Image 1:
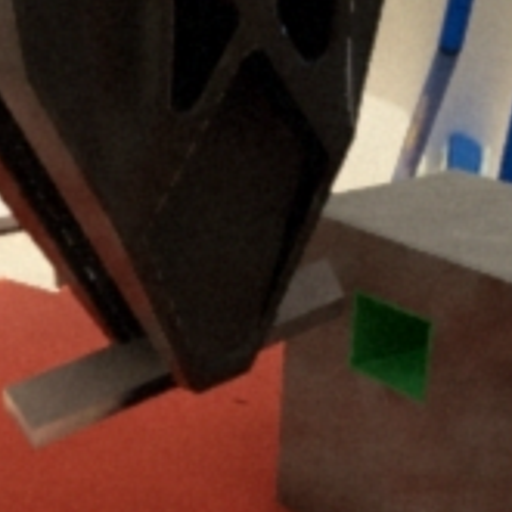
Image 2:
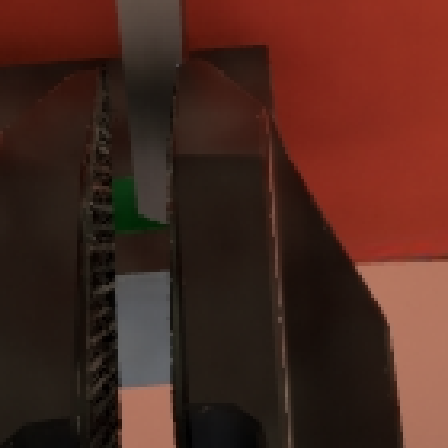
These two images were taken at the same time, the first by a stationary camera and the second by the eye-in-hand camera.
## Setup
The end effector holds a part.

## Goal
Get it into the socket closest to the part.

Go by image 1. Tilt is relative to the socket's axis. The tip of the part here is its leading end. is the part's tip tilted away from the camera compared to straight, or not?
no
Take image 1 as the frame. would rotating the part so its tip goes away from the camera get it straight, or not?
yes
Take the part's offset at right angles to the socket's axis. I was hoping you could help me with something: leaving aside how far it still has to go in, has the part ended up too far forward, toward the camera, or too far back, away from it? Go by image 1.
back
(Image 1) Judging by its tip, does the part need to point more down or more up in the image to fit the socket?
down
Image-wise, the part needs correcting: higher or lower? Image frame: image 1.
Lower
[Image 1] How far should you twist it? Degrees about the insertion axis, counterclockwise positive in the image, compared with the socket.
+16.0
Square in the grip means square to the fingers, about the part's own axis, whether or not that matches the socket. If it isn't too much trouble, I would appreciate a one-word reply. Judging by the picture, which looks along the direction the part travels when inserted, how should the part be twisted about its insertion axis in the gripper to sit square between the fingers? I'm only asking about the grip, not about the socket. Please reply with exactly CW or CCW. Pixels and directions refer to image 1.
CCW
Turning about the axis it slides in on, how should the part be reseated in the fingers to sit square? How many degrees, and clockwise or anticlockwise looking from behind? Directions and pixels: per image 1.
14.6 degrees anticlockwise
